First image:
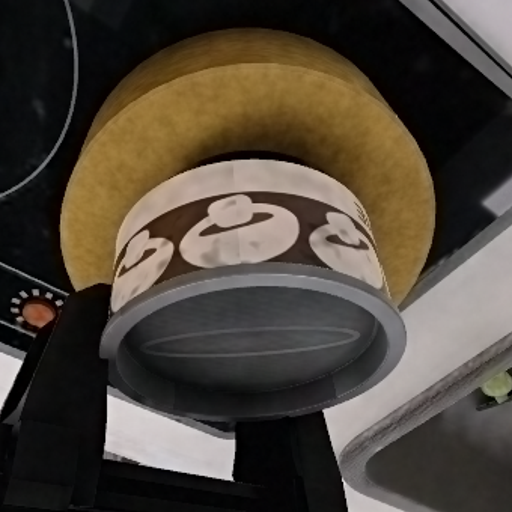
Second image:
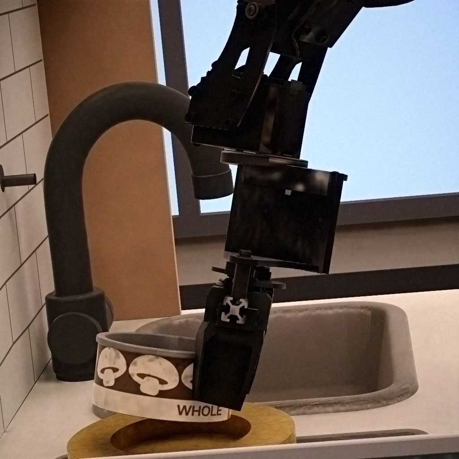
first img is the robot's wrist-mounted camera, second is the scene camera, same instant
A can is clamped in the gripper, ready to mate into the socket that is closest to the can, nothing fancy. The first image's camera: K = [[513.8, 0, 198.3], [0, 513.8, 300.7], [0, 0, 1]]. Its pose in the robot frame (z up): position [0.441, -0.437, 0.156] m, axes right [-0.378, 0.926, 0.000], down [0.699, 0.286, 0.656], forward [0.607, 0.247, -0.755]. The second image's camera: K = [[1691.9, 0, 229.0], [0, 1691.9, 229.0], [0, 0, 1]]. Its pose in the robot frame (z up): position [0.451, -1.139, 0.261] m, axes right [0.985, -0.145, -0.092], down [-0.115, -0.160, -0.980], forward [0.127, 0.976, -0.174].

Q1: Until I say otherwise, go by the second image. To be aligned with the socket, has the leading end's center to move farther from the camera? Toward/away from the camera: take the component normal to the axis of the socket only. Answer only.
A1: Yes
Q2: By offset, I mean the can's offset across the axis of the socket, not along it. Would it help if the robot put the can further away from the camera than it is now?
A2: Yes
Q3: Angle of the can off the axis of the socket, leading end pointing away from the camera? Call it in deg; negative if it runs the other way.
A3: -7
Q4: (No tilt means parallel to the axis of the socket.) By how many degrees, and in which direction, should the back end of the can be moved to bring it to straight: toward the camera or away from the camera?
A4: 7°, toward the camera
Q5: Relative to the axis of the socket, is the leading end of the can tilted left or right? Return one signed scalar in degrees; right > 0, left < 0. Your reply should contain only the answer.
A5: -12
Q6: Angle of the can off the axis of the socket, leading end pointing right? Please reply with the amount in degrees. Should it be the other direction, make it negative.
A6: -12
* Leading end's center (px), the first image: (241, 257)
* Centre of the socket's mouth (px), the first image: (245, 257)
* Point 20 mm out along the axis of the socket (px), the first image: (250, 303)
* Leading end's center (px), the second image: (161, 409)
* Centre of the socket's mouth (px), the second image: (180, 432)
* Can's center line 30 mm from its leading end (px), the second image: (168, 344)
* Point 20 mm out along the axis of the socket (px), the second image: (176, 390)
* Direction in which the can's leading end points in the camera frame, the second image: [-0.11, 0.99, 0.04]
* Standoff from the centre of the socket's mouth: 13.8 mm
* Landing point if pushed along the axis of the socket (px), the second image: (164, 438)
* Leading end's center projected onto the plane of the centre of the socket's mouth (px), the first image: (238, 227)
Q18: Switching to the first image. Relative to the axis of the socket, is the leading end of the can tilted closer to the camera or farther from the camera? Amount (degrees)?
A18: Closer, 14 degrees
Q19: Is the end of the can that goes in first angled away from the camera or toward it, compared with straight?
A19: toward
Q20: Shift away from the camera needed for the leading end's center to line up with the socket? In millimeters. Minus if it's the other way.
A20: 10.2
